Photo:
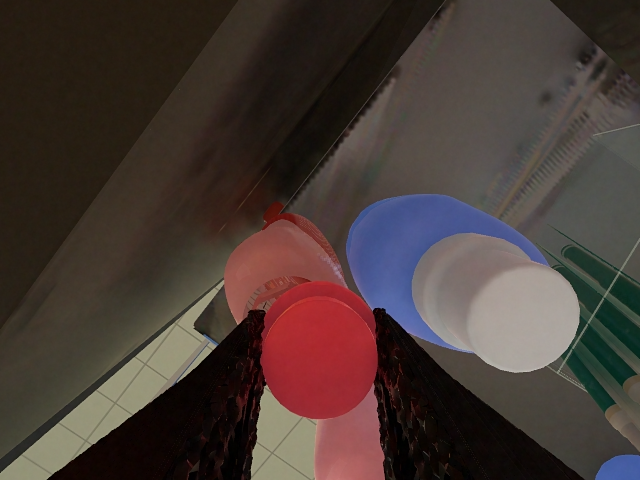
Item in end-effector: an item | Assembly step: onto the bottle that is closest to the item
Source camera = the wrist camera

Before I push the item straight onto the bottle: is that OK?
No. Tilt the item's rear end 14° farther from the camera, pivoting on its leading end. Shift the item 10.4 mm left. Then push it straight on.
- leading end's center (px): [319, 337]
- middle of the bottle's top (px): [288, 332]
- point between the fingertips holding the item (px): [319, 325]
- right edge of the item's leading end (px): [375, 342]
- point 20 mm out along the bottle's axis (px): [281, 362]
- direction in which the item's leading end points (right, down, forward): [-0.01, 0.12, 0.99]
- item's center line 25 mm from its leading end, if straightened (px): [320, 382]
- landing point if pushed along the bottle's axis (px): [319, 331]
